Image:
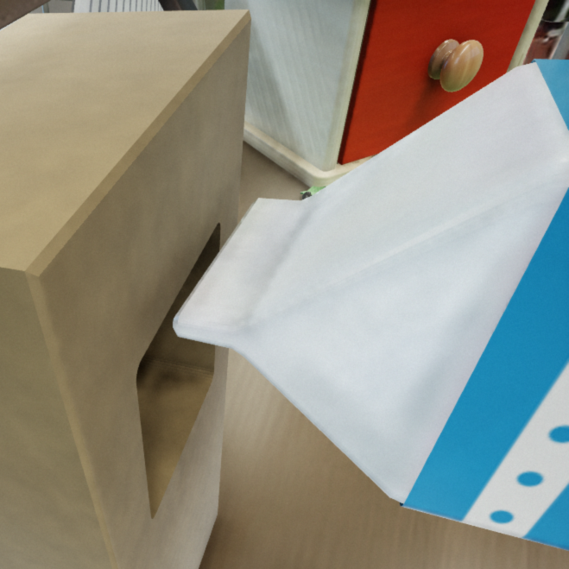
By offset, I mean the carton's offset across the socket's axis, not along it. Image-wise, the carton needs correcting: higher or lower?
Lower

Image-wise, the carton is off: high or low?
High

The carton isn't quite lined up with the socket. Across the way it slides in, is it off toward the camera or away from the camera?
toward

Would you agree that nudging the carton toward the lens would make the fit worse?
Yes

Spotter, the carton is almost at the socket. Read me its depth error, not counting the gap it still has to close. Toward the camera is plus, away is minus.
+16.4 mm
